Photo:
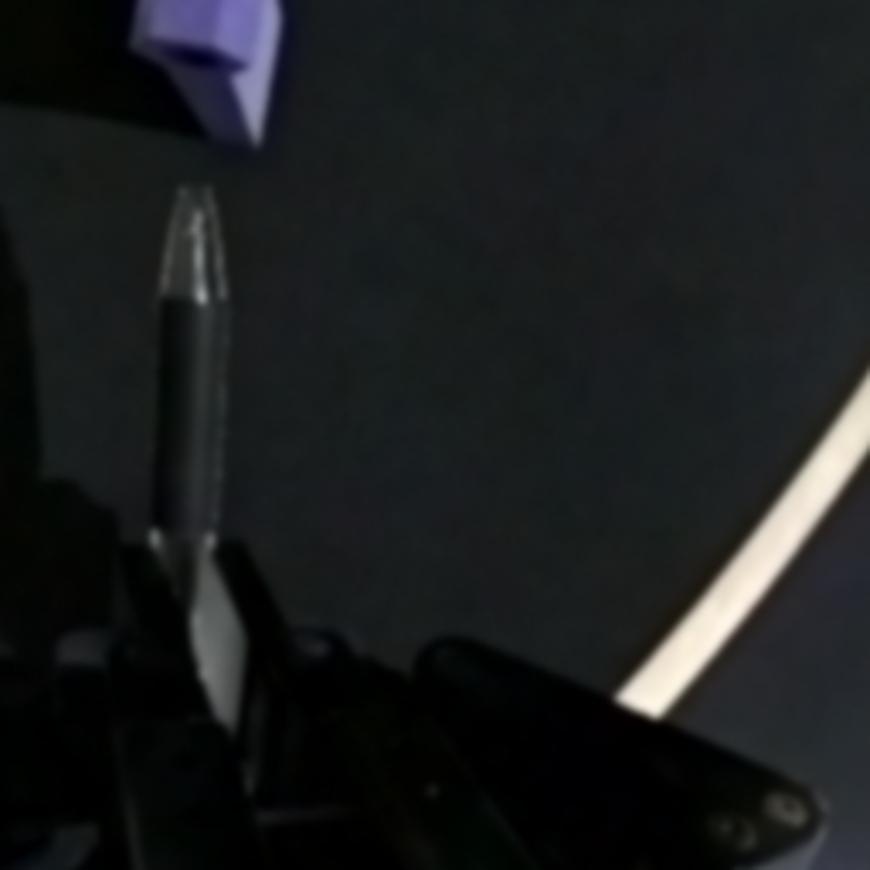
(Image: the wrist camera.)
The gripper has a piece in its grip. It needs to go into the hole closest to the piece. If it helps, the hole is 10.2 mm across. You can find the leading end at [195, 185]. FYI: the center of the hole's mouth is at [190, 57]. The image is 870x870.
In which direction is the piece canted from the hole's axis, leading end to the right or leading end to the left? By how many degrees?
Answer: left, 11 degrees

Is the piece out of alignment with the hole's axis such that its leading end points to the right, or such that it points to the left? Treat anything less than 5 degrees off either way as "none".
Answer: left

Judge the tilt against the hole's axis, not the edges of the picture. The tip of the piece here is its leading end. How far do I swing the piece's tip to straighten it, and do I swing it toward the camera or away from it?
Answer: 11°, away from the camera

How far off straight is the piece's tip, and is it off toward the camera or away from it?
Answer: 11°, toward the camera

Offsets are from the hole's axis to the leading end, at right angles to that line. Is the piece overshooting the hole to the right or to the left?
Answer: right

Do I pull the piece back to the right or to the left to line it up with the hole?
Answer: left

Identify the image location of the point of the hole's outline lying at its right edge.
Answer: [223, 64]

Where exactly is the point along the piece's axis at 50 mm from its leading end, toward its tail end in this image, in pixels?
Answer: [186, 496]

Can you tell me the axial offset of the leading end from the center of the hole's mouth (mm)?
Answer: 19.9 mm

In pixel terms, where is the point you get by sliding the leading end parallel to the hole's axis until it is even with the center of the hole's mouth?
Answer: [218, 62]

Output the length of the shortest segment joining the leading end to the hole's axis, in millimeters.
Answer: 4.4 mm

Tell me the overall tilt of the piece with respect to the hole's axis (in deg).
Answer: 15 degrees
